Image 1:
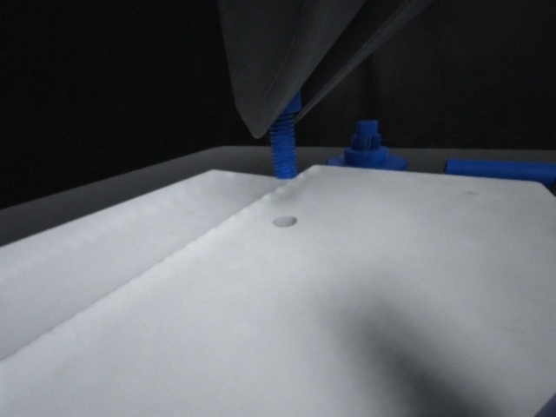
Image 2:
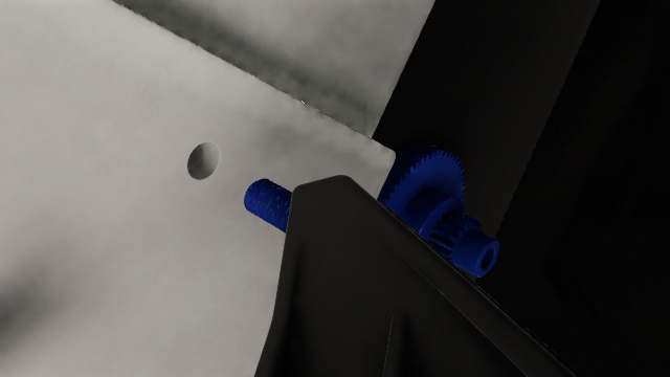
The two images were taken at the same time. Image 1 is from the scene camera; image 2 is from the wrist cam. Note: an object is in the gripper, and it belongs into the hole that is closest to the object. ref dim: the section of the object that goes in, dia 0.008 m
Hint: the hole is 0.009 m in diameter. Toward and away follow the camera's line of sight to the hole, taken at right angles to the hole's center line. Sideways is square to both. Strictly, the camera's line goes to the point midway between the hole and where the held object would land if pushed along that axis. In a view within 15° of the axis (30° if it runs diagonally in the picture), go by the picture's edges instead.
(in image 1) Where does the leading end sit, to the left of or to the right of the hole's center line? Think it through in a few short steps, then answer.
Leading end at (285, 175), hole at (284, 220)
Gap along the axis ≈ 17.5 mm
Pushed straight in, it lands at (289, 219)
Its miss has a component of 4.5 px to the right
Scale that way ≈ 2.61 px/mm
Offset = 4.5 / 2.61 = 1.7 mm
Answer: right

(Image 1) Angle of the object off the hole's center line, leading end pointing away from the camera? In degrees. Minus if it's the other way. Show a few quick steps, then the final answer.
Leading end at (285, 175)
10 mm back along its center line: (283, 146)
If it were straight, that would be at (283, 146)
The difference has a component of 0.0 px nearer to the camera
At about 0.57 px/mm, that's 0.0 / 0.57 = 0.0 mm
Its tail end leans asin(0.0 / 10) = 0° that way
Answer: 0

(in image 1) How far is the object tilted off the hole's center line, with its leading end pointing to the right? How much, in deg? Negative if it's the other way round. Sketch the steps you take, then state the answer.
Leading end at (285, 175)
10 mm back along its center line: (283, 146)
If it were straight, that would be at (283, 146)
The difference has a component of 0.1 px to the left
At about 3.05 px/mm, that's 0.1 / 3.05 = 0.0 mm
Its tail end leans asin(0.0 / 10) = 0° that way
Answer: 0

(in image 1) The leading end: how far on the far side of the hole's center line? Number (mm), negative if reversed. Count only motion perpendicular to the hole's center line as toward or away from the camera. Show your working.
Image 1: leading end at (285, 175), hole at (284, 220)
Image 2: leading end at (257, 194), hole at (204, 161)
Let g be the gap along the axis, d the offset away from image 1's camera, and s the offset to the right in image 1
s ≈ 1.7 mm
In image 1 it looks 15.6 mm out along the axis: 0.87 g + 0.49 d - 0.01 s = 15.6
In image 2 it looks 0.7 mm across the axis (down is positive): -0.66 d + 0.75 s = 0.7
Solving: g = 17.5 mm, d = 0.9 mm
Answer: +0.9
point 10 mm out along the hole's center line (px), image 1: (282, 196)
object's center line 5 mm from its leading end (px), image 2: (273, 203)
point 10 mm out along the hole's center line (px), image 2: (232, 176)
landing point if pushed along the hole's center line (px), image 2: (207, 166)
